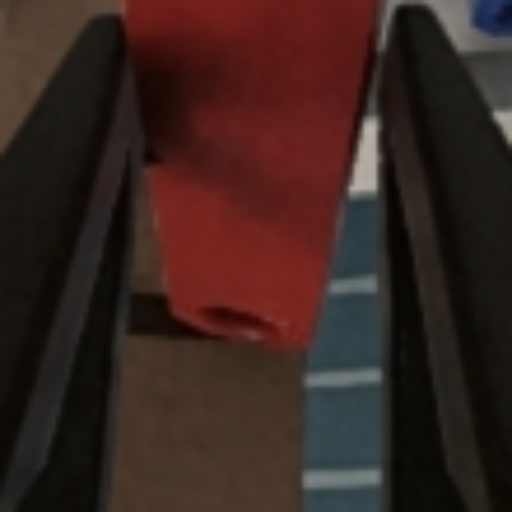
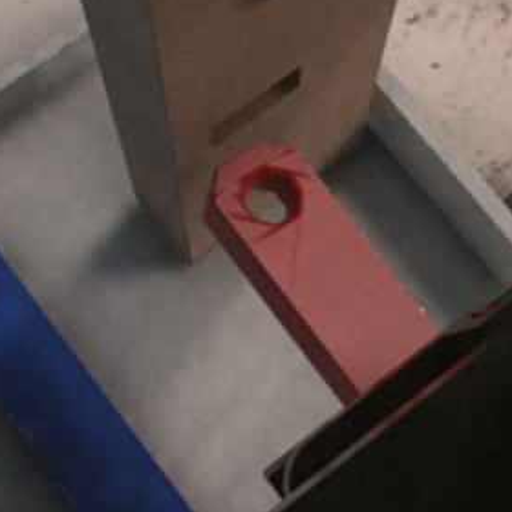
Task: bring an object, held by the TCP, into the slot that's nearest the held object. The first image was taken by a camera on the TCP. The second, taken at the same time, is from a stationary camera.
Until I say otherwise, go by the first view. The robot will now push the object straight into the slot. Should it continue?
No. Turn the object 15 degrees counterclockwise, as seen from its tail end. Move the object 10.1 mm left and 4.7 mm farther from the camera. Then guide it straight in.

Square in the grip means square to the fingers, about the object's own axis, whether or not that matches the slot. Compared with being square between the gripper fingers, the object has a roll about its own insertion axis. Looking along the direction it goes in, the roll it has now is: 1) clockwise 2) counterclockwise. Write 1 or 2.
1

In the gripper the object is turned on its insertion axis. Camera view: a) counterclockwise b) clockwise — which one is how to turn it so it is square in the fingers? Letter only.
a
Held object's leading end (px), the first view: (248,314)
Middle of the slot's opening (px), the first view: (177,307)
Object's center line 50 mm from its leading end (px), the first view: (252,187)
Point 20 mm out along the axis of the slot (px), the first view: (167,270)
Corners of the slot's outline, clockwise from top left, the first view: (108,271), (251,278), (248,341), (101,333)
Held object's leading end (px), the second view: (233,163)
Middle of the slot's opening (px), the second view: (256,107)
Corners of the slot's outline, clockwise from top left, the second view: (209,130), (301,64), (299,86), (211,149)
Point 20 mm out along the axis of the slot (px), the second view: (321,187)
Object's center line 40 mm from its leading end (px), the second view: (366,336)
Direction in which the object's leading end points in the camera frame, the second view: [-0.61, -0.78, 0.16]
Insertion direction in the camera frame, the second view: [-0.63, -0.76, 0.19]
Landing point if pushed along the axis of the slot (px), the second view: (210,135)
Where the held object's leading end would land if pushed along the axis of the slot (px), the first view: (249,325)

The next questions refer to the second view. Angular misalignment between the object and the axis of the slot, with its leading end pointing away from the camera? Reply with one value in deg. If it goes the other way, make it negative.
-2

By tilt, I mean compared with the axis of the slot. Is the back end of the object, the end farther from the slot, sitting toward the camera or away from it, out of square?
Away from it

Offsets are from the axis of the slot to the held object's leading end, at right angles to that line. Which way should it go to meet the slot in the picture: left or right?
Right
